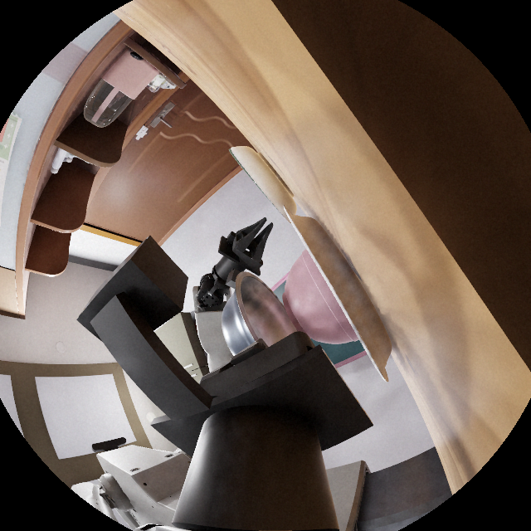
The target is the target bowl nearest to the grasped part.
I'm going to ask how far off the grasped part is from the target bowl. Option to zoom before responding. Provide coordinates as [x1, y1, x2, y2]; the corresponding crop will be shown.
[170, 250, 340, 420]
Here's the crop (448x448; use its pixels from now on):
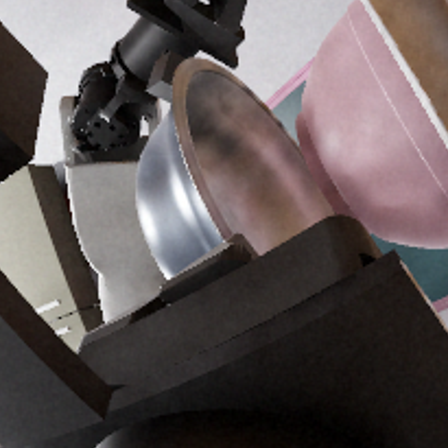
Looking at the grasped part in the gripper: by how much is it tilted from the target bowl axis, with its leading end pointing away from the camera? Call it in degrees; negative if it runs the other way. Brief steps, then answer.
Leading end at [285, 193]
50 mm back along its center line: [203, 240]
If it were straight, that would be at [204, 235]
The difference has a component of 3.8 px toward the camera
At about 1.04 px/mm, that's 3.8 / 1.04 = 3.7 mm
Its tail end leans asin(3.7 / 50) = 4° that way, so its leading end points away from the camera
So: 4
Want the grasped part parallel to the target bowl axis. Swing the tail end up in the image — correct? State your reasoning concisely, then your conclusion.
Leading end at [285, 193]
50 mm back along its center line: [203, 240]
If it were straight, that would be at [204, 235]
The difference has a component of 3.2 px down in the image
At about 1.96 px/mm, that's 3.2 / 1.96 = 1.6 mm
Its tail end leans asin(1.6 / 50) = 2° that way, so its leading end points up in the image
So: Yes
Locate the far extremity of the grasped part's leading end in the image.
[320, 174]
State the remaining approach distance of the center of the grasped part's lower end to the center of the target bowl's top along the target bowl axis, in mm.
25.0 mm
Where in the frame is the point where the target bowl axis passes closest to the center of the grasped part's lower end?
[292, 197]
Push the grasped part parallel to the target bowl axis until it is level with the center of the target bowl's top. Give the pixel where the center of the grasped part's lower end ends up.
[329, 168]
